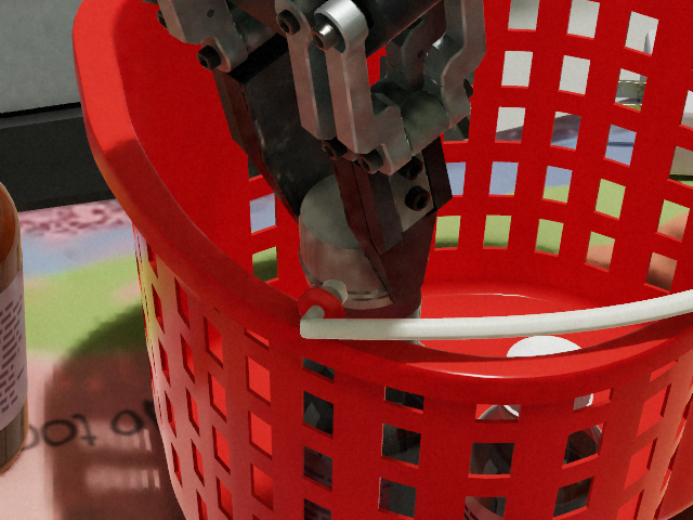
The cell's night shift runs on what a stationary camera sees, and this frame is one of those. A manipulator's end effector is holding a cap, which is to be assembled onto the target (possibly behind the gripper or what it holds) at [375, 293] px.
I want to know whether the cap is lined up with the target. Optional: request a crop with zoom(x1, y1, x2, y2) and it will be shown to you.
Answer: zoom(250, 190, 440, 380)
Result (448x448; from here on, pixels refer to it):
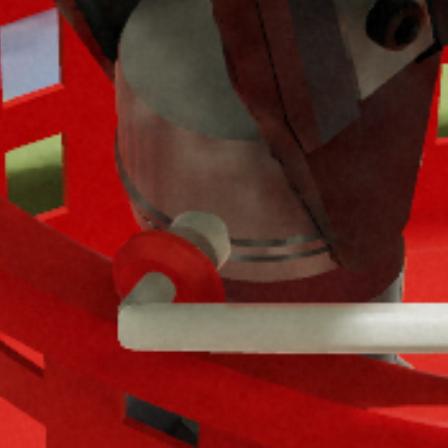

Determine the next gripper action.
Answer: Swing the cap's back end 6° right and 6° to the far side, pivoting on its bottom. Move the cap 2.8 mm right. Then slide it straight on.
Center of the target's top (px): (296, 245)
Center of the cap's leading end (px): (272, 182)
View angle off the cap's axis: 46°
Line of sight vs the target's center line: 51°
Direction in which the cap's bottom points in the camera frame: [0.06, 0.72, 0.69]
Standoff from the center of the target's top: 7.0 mm
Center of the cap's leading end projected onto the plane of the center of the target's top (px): (268, 237)
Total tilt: 8°
